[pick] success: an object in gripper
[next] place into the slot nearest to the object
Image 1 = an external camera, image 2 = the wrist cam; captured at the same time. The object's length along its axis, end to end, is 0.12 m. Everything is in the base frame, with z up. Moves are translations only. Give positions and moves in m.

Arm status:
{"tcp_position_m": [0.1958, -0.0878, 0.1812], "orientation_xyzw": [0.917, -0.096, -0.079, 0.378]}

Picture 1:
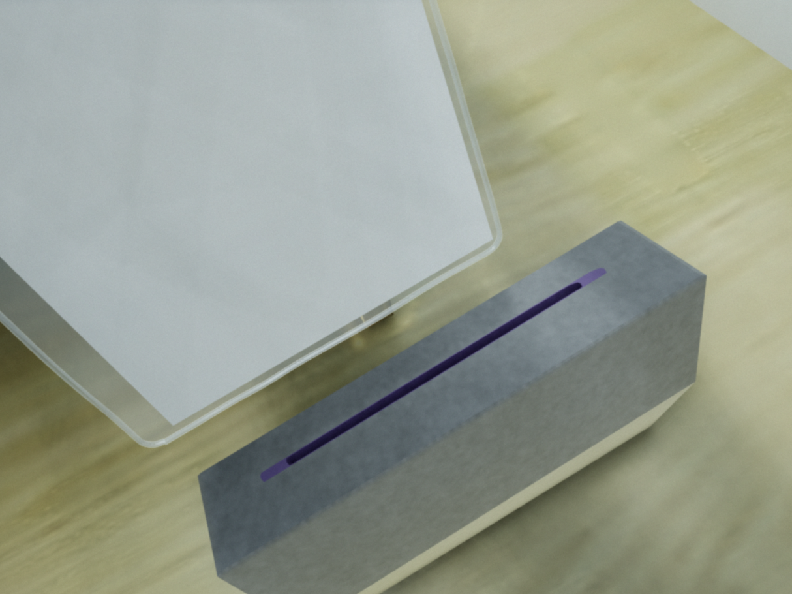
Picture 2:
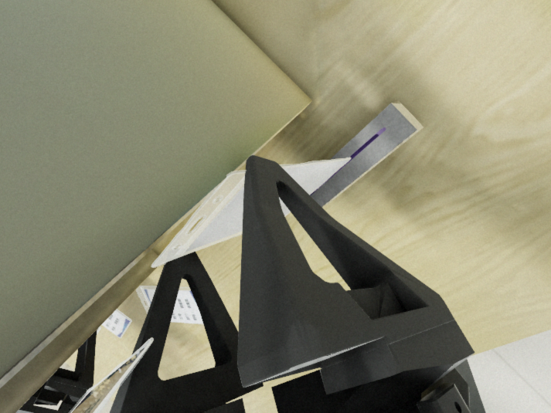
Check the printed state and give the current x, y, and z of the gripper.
[0.1958, -0.0878, 0.1812]
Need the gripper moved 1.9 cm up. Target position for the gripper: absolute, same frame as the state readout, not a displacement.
[0.1958, -0.0878, 0.2002]
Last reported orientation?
[0.917, -0.096, -0.079, 0.378]
